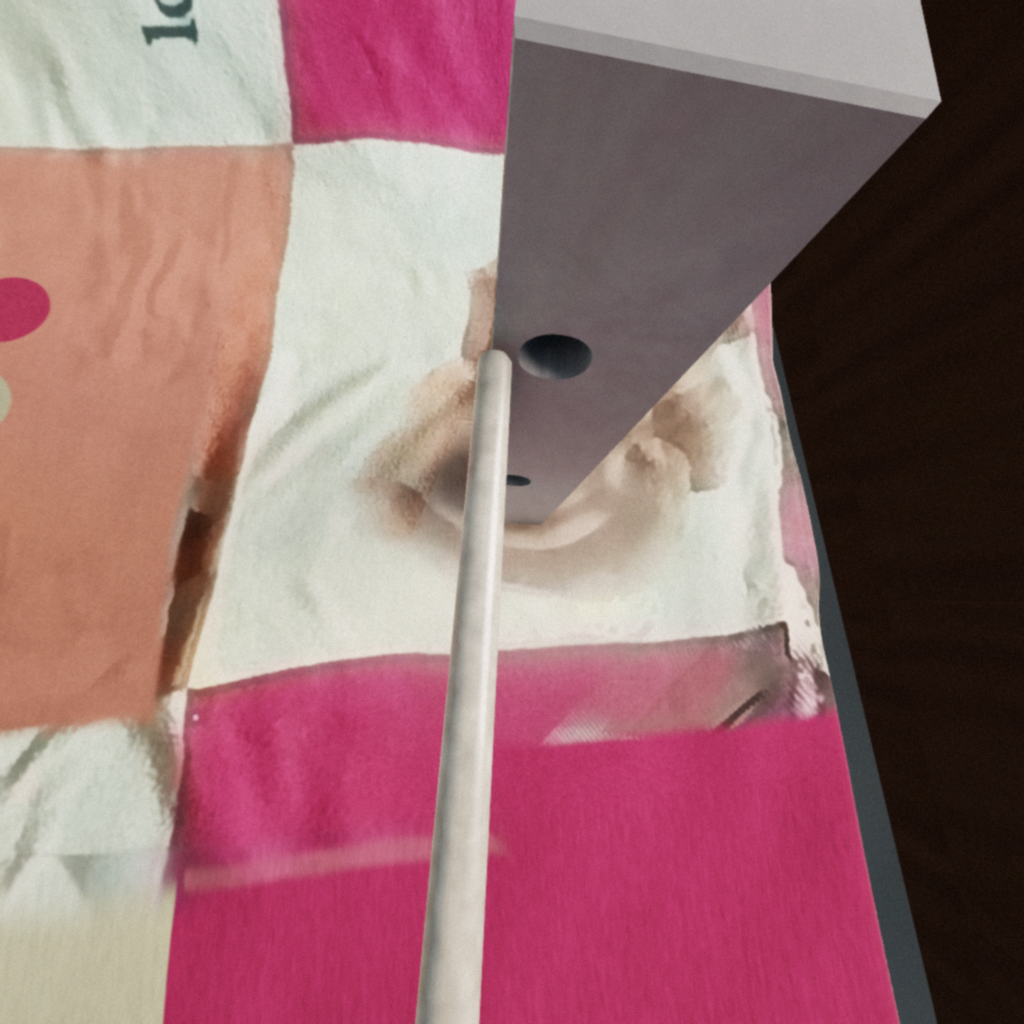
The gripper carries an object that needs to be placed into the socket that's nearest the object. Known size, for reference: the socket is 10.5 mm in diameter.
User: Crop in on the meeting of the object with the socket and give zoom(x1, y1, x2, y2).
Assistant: zoom(340, 260, 670, 590)
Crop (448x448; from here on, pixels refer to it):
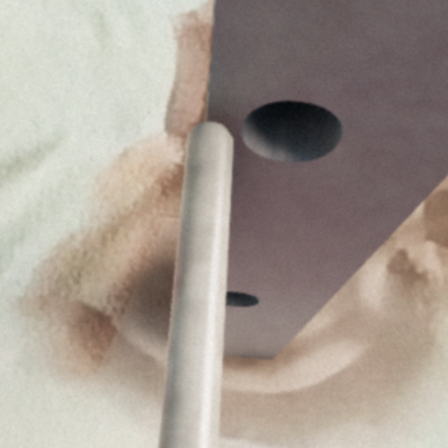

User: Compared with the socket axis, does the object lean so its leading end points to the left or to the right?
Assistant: left

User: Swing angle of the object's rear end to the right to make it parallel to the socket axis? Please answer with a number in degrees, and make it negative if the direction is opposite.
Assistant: -2

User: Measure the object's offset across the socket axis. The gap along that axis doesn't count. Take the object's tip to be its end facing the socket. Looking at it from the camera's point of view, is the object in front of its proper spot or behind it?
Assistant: front

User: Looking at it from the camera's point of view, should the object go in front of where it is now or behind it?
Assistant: behind
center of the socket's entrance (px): (291,134)
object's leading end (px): (211,132)
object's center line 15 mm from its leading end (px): (200,274)
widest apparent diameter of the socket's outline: 101 px
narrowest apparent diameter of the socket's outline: 61 px
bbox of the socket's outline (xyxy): [241, 101, 342, 162]
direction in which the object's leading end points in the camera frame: [0.06, -0.98, 0.21]
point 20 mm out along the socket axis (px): (278,316)
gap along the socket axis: 2.1 mm
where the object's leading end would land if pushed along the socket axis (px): (213,113)
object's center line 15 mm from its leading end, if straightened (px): (196,273)
